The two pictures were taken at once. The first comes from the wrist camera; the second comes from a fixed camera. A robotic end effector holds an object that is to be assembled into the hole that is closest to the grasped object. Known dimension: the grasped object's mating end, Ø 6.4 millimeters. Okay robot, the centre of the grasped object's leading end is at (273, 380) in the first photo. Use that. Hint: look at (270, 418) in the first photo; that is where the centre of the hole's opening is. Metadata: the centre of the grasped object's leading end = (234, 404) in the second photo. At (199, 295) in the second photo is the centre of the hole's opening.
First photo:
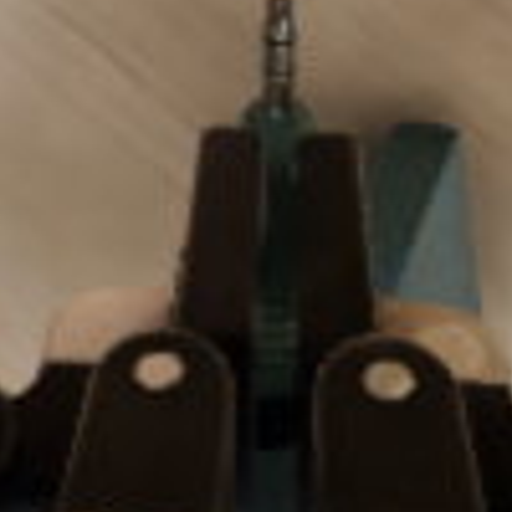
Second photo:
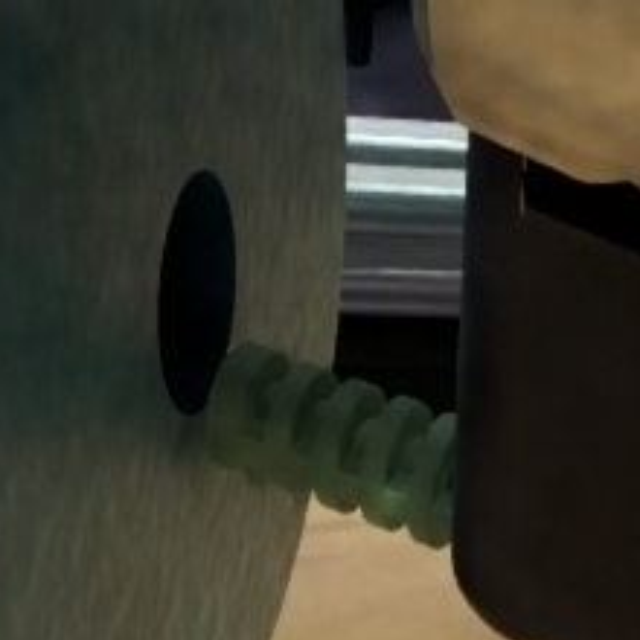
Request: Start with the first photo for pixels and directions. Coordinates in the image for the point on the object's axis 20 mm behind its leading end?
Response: (275, 235)

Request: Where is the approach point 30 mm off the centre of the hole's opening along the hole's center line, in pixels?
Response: (230, 200)

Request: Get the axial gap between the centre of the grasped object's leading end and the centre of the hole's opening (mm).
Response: 1.2

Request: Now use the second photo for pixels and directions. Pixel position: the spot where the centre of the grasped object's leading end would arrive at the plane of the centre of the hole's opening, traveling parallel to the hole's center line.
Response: (207, 397)

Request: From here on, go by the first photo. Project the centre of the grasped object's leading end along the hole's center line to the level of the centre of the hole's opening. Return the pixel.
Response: (274, 388)

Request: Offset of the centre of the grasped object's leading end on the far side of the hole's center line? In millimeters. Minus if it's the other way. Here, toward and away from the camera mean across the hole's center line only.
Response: 4.6

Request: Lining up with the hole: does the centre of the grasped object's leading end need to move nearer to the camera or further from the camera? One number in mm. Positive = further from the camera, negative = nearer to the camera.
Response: -4.6

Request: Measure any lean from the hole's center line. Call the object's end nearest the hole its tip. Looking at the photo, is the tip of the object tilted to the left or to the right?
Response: To the left.

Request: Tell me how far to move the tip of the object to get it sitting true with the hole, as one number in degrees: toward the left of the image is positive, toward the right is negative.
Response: -9°

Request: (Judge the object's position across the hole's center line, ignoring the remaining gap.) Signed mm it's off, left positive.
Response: -1.1 mm
